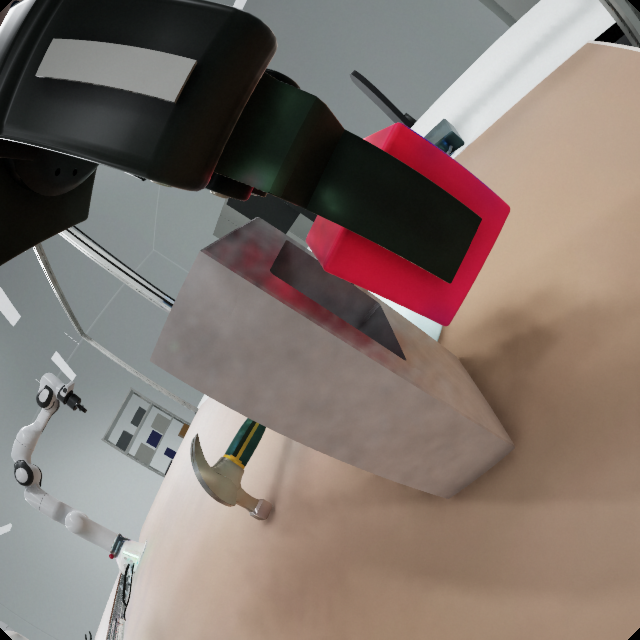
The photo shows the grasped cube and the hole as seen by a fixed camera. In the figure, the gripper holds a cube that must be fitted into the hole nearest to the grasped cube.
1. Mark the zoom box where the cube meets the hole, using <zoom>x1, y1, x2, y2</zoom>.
<zoom>220, 120, 550, 450</zoom>
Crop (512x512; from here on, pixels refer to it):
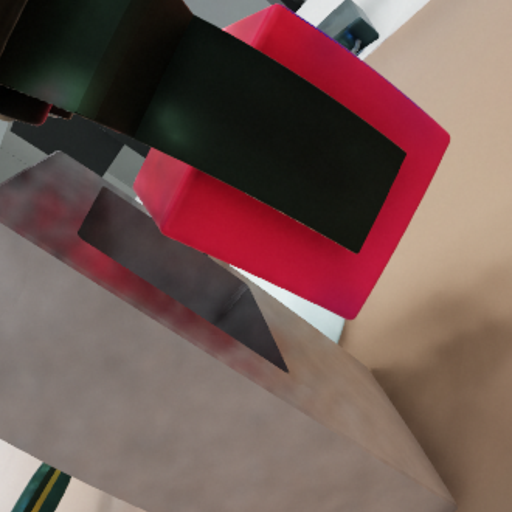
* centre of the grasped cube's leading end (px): [232, 248]
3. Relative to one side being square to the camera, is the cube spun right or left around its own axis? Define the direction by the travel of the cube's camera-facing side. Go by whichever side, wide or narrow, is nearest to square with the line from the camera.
right
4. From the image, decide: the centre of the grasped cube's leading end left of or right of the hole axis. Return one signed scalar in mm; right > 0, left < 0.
6.7
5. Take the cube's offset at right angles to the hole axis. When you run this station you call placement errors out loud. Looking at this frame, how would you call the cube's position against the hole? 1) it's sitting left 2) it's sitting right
2
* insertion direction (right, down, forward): [-0.58, 0.74, 0.34]
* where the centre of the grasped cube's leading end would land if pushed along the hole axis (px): [207, 280]
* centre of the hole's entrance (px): [184, 265]
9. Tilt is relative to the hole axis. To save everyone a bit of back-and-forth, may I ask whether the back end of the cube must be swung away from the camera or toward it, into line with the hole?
Toward
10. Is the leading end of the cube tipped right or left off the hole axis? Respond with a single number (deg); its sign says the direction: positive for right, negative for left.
10
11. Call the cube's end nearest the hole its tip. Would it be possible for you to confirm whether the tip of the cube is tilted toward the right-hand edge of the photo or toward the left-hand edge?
It is tilted toward the right-hand edge.
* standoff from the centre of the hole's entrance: 10.5 mm
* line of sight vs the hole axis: 76°
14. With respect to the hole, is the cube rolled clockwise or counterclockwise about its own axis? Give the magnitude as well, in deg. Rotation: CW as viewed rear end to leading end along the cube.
7° counterclockwise
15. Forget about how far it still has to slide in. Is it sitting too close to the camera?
No
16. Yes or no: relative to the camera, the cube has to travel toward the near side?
Yes
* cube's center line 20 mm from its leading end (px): [270, 177]
